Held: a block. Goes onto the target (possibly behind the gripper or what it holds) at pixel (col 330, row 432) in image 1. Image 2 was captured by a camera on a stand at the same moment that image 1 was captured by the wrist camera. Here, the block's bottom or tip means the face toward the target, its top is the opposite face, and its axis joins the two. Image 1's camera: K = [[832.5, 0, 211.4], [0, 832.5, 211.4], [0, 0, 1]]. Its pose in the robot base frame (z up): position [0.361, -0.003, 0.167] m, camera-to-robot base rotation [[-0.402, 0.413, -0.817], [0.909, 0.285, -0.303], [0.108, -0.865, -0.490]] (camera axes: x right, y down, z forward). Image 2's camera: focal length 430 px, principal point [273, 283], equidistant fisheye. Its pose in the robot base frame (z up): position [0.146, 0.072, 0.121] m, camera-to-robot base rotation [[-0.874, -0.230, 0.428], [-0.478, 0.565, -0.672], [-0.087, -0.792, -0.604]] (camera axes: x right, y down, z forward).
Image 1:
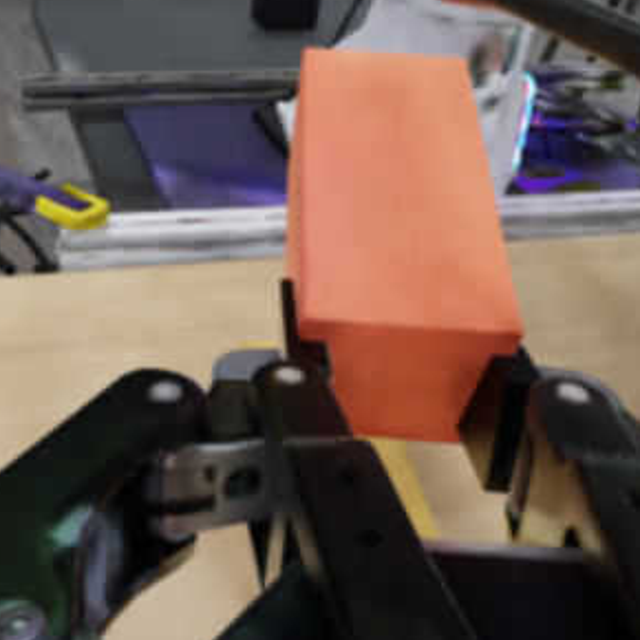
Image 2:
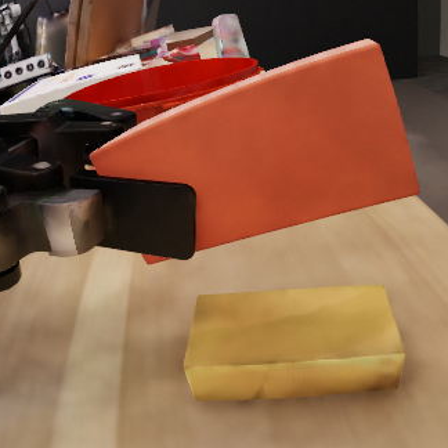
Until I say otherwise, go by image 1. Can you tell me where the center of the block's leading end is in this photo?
[366, 285]
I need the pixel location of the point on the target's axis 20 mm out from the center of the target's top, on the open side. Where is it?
[344, 371]
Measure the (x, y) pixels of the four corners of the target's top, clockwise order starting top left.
[239, 337], [369, 342], [450, 557], [275, 556]
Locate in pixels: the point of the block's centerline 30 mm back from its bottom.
[389, 190]
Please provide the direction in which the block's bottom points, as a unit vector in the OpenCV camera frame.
[-0.02, 0.70, 0.72]
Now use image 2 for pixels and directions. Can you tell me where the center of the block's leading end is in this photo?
[280, 205]
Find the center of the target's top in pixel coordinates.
[291, 321]
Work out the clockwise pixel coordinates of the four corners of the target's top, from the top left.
[197, 293], [384, 281], [407, 354], [180, 367]
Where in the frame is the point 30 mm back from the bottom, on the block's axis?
[241, 108]
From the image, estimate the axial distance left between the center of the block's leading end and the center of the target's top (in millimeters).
45.2 mm
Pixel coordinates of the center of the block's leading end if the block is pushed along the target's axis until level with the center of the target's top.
[290, 321]
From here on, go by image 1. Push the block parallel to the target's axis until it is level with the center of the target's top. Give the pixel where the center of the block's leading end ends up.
[330, 433]
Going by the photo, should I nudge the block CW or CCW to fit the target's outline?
Nudge it 8° CCW.
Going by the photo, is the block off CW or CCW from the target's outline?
It's off 8° CW.
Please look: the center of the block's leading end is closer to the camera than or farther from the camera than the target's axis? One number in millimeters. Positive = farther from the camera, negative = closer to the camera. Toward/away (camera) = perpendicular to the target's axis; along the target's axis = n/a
-0.4
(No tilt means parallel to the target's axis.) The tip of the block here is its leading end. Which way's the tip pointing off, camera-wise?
Away from the camera.
